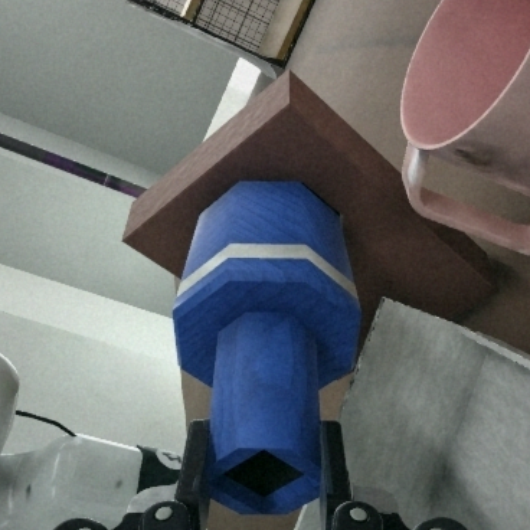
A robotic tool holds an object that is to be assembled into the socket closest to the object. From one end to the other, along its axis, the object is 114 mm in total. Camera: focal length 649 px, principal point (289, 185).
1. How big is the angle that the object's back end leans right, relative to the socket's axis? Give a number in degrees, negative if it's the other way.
0
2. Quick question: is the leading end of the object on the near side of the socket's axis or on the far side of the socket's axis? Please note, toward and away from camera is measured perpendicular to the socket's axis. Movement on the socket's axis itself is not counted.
Near side
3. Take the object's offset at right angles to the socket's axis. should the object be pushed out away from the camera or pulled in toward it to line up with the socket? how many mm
pushed out away from the camera, 3.3 mm
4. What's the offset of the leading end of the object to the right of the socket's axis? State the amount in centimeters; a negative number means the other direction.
-0.06
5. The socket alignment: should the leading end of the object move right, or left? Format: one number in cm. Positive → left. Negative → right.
-0.06
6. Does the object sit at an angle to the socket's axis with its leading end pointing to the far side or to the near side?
Far side
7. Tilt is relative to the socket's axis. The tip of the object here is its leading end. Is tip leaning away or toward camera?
away
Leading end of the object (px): (269, 237)
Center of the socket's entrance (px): (270, 237)
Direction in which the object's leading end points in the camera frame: [-0.01, -0.56, 0.83]
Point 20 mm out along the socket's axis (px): (270, 270)
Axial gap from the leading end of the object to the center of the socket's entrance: 0.34 cm
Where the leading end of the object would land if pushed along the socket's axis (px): (269, 231)
